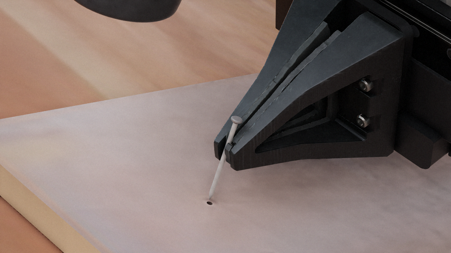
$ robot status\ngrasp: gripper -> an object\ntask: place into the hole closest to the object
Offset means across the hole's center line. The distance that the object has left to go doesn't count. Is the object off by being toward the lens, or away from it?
Away from the lens, 2.2 mm.
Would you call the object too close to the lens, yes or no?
No
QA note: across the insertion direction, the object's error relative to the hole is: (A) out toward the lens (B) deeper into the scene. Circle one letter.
B
